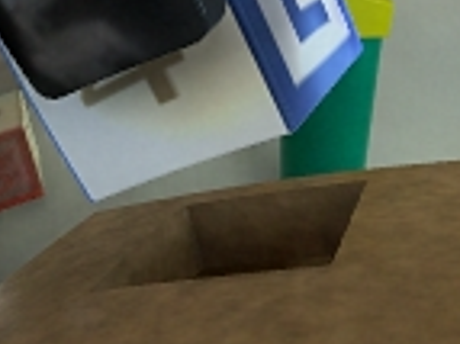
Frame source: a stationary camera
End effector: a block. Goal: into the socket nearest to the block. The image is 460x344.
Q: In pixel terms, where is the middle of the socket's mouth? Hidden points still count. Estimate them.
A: (239, 227)

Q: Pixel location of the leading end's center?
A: (233, 118)

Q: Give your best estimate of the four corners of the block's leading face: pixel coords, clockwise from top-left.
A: (89, 205), (194, 110), (366, 50), (298, 132)

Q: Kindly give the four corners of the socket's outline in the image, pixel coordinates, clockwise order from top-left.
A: (87, 292), (183, 205), (367, 180), (331, 265)

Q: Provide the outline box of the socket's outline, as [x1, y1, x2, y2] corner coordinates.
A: [87, 180, 367, 292]

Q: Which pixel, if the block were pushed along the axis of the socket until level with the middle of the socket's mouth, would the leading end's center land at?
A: (257, 223)

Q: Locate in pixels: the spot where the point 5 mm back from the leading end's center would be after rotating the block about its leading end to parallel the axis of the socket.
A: (224, 81)

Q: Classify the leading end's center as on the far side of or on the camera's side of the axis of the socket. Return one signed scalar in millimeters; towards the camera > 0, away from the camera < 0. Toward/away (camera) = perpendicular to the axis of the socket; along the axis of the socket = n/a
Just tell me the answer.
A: 0.0

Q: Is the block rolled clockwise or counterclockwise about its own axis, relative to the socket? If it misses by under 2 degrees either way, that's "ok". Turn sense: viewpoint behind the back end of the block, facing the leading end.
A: Clockwise

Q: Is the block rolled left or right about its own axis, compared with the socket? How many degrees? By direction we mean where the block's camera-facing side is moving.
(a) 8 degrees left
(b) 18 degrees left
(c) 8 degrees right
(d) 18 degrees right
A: a

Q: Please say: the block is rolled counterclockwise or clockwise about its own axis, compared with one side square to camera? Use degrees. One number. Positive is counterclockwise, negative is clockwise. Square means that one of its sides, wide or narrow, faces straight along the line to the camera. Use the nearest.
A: -31

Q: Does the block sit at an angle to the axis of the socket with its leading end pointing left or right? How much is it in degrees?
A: 13 degrees right

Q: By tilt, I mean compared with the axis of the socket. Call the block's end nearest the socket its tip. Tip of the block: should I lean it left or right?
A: Left.

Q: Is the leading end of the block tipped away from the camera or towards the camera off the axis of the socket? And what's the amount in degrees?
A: 5 degrees away

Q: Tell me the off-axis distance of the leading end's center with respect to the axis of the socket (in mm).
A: 2.5

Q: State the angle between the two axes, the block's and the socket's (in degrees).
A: 14
